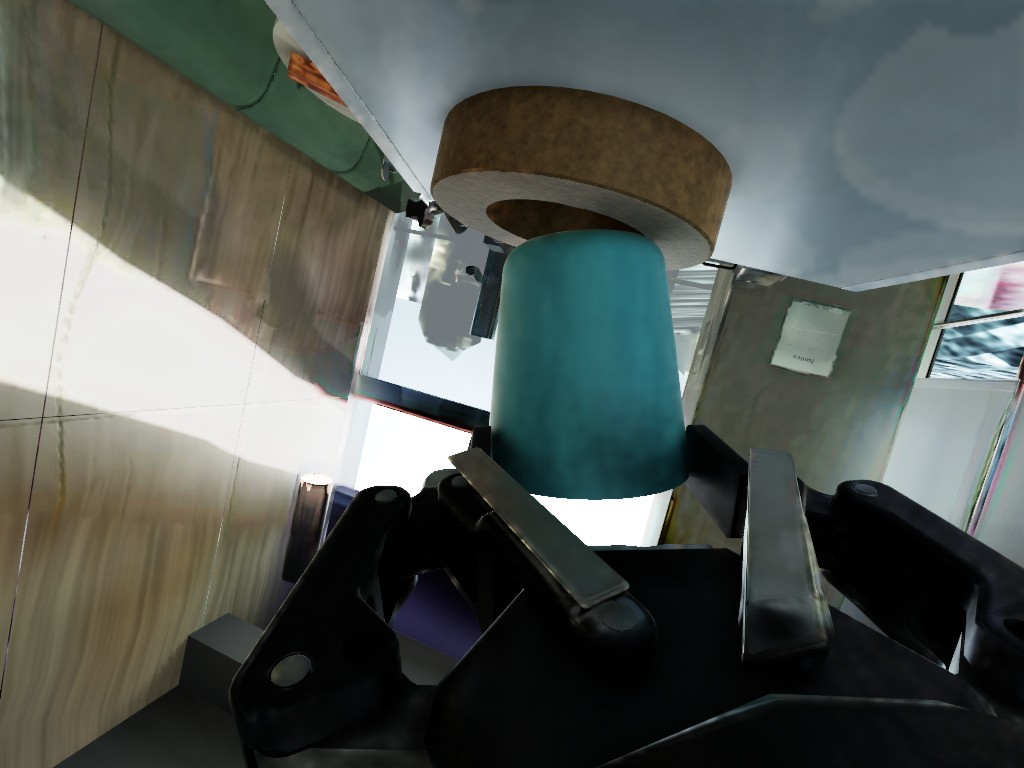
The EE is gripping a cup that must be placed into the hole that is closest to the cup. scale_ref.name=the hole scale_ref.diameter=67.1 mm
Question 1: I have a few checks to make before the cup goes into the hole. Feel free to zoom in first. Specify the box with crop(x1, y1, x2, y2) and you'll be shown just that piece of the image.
crop(380, 70, 900, 590)
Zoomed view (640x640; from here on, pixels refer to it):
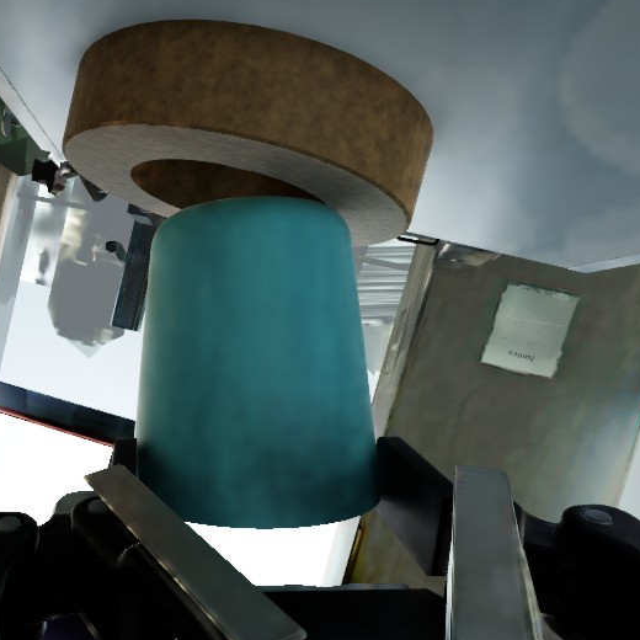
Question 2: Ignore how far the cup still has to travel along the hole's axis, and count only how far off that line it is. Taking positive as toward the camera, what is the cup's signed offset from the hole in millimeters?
+16 mm
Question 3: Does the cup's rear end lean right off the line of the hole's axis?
Yes
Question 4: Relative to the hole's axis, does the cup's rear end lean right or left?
Right
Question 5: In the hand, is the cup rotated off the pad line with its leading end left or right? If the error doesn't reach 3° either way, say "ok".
ok
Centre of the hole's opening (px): (230, 199)
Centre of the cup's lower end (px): (247, 212)
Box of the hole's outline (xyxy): [130, 159, 333, 230]
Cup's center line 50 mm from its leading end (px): (249, 378)
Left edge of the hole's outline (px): (131, 177)
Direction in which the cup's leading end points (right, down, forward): [-0.03, -1.00, -0.09]
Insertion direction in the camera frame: [0.23, -0.97, -0.09]
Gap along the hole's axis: 7 mm
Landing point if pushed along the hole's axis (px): (253, 190)
